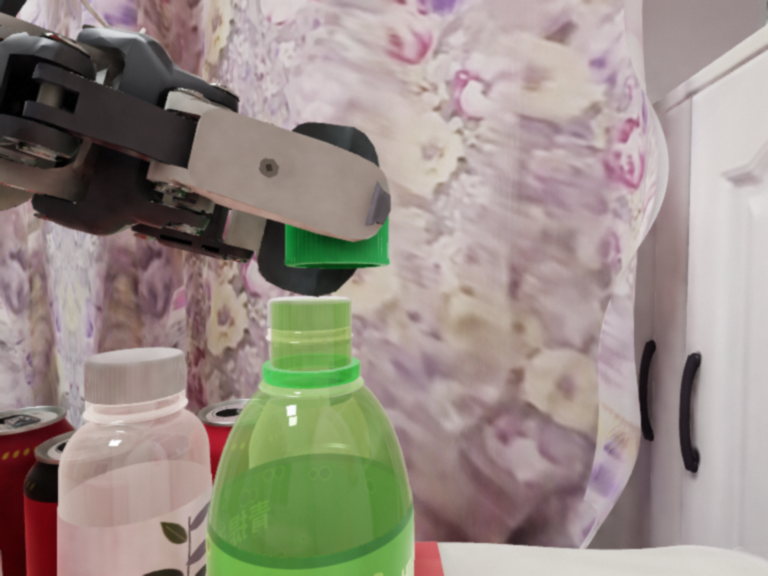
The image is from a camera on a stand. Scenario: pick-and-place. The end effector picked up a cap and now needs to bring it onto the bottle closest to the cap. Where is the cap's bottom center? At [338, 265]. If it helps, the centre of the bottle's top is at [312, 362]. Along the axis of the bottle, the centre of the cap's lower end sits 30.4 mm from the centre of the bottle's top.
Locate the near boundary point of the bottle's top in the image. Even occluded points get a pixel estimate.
[310, 373]
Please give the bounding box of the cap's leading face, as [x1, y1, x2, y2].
[284, 262, 389, 268]
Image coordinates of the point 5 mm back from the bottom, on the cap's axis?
[337, 249]
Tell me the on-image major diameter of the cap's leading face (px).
105
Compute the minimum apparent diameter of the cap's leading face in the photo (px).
6
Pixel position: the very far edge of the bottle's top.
[313, 353]
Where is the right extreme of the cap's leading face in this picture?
[389, 265]
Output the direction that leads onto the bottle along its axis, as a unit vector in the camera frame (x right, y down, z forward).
[0.00, 1.00, 0.04]
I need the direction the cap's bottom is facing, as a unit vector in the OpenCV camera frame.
[0.01, 1.00, -0.01]
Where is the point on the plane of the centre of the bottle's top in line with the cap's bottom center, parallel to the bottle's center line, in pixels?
[338, 365]
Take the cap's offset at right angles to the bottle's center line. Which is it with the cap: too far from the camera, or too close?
Too close to the camera, 6.4 mm.
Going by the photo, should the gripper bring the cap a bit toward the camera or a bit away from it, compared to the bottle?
A bit away from the camera, 6.4 mm.
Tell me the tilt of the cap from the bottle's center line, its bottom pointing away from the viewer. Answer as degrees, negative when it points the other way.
-3
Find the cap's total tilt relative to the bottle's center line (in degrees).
3
